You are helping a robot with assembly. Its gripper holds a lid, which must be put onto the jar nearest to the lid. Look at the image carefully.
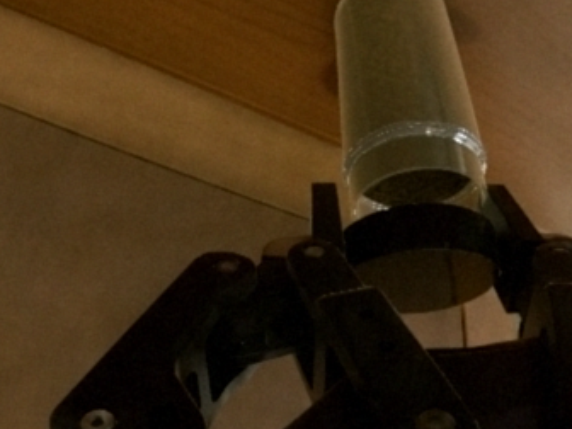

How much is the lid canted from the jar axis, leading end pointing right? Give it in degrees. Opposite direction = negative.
1
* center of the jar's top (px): (419, 208)
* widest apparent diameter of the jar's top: 138 px
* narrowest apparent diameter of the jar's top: 76 px
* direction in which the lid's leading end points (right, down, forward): [0.02, -0.81, 0.58]
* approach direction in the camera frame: [0.02, -0.79, 0.61]
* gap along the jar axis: 11.5 mm
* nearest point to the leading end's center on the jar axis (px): (424, 243)
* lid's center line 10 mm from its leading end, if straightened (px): (418, 276)
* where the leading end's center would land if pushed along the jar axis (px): (411, 210)
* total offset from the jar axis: 2.5 mm
